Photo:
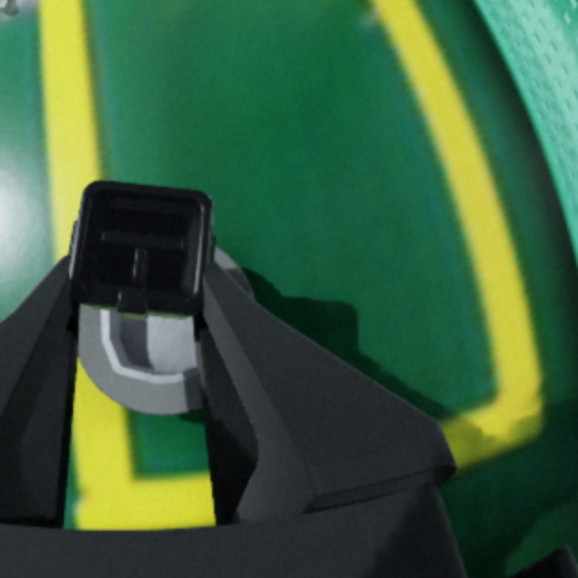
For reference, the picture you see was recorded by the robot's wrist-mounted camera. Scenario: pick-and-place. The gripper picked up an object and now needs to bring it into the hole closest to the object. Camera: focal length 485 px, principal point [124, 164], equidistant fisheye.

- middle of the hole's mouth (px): [162, 323]
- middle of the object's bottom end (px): [144, 266]
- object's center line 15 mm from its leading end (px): [142, 253]
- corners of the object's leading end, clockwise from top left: [100, 213], [201, 224], [190, 321], [85, 307]
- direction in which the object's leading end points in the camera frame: [0.06, 0.40, 0.91]
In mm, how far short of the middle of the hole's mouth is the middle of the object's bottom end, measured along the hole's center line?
Can't tell exactly when looking along the axis: roughly 27 to 44 mm. A look from the side would help.
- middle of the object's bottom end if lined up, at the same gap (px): [147, 319]
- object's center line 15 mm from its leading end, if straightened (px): [134, 256]
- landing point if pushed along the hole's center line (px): [160, 280]
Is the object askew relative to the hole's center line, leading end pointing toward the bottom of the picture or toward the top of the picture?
down
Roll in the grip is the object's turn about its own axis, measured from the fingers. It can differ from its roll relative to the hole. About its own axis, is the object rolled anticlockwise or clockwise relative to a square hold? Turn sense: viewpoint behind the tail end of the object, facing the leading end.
clockwise
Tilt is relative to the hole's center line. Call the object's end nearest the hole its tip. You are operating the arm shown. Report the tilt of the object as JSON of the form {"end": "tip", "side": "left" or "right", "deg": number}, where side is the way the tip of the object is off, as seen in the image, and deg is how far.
{"end": "tip", "side": "left", "deg": 8}
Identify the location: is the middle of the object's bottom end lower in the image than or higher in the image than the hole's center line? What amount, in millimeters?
14 mm higher
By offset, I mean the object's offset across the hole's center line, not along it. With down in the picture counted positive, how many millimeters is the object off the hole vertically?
-14 mm
